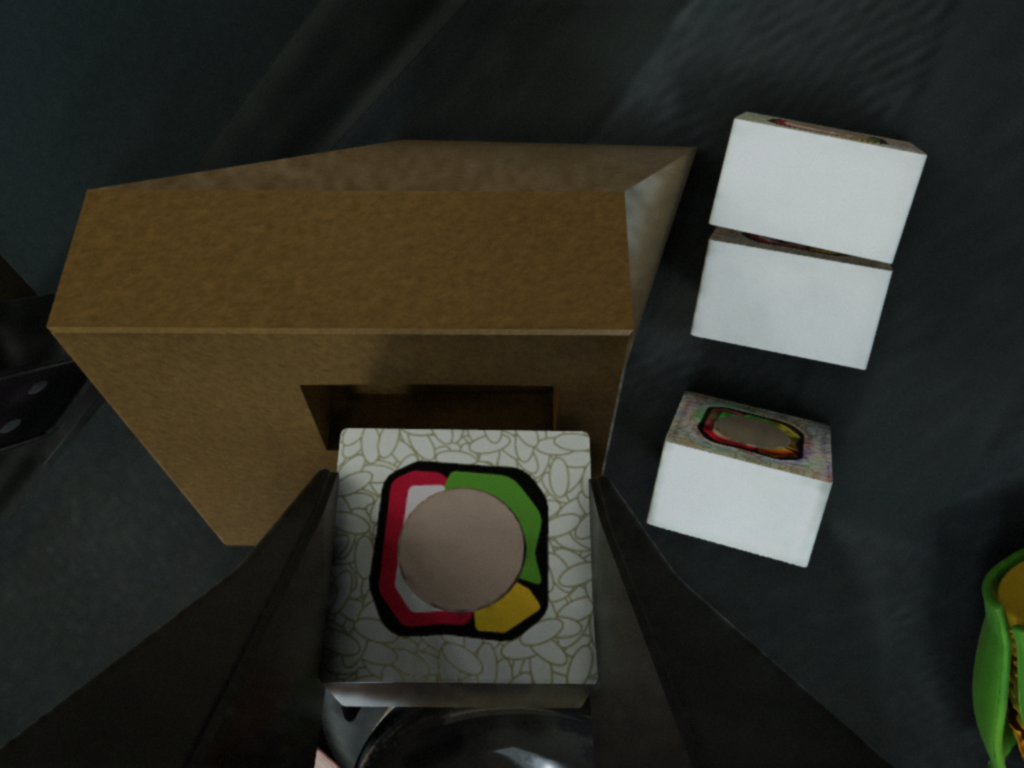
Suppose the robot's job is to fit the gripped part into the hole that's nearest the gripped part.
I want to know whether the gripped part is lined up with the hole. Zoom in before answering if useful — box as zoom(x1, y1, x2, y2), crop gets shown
zoom(180, 188, 760, 768)
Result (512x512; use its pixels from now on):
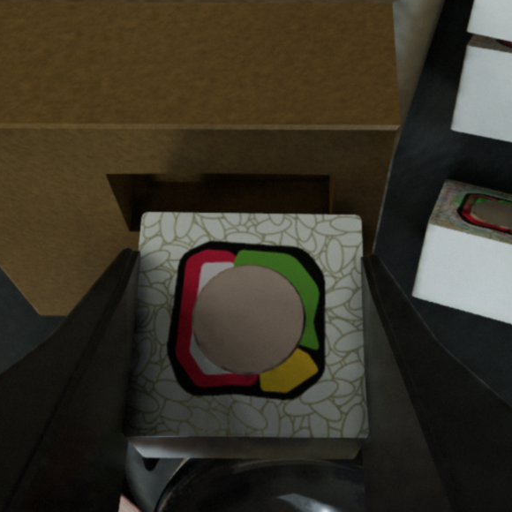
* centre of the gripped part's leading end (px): (253, 237)
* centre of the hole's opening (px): (225, 205)
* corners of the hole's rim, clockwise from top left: (104, 172), (335, 173), (330, 233), (129, 232)
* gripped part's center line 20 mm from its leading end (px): (250, 347)
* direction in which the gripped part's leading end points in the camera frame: [0.00, -0.89, 0.46]
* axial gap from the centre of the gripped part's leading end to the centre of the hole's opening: 5 mm
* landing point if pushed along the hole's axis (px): (254, 210)
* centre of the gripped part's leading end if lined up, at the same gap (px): (223, 232)

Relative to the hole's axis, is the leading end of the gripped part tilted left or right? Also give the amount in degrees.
left, 0.3°

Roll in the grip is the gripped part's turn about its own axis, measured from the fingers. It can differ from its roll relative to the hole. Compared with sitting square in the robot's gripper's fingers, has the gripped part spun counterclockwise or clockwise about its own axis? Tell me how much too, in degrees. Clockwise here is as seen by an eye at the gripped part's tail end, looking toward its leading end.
counterclockwise, 1.4°

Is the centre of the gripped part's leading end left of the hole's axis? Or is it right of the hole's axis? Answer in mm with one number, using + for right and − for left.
+5

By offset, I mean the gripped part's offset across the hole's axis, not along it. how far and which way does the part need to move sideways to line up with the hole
5 mm left

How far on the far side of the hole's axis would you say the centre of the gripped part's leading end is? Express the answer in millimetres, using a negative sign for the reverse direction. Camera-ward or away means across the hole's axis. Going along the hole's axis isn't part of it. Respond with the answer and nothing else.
+2

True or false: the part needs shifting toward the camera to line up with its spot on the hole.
True

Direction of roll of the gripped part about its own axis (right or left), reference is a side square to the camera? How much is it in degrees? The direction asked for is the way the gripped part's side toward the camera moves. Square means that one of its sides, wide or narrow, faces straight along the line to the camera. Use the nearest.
left, 1.8°

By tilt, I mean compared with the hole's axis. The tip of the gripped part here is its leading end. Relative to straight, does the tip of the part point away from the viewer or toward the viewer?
toward

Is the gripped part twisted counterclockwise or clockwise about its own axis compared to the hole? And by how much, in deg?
clockwise, 1.5°

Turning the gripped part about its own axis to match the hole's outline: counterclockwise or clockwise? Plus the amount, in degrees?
counterclockwise, 1.5°
